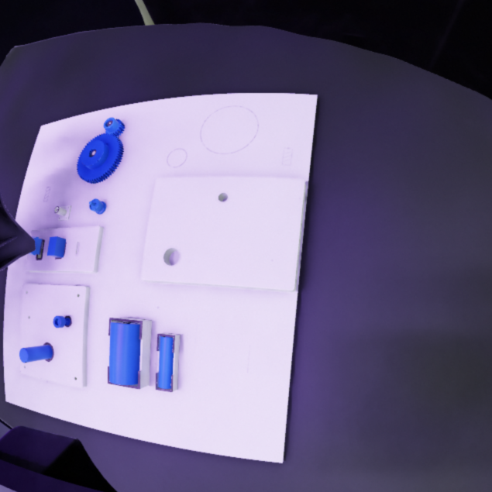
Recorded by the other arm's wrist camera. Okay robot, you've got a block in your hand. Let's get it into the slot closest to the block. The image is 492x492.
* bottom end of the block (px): [40, 246]
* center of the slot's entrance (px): [40, 249]
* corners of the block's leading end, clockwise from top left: [39, 238], [43, 239], [40, 254], [37, 254]
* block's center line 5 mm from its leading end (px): [37, 246]
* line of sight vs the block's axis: 48°
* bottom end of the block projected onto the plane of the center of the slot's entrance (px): [40, 246]

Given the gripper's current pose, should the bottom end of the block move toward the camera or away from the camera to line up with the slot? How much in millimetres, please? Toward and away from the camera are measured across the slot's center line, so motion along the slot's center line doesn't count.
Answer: away, 0.1 mm

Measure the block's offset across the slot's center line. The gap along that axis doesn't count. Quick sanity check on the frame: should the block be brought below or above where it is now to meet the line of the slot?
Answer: Below

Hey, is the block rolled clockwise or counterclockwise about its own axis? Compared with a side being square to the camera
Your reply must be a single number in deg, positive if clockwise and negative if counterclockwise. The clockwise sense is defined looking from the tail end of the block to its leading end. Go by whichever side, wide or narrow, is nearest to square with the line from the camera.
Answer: 0
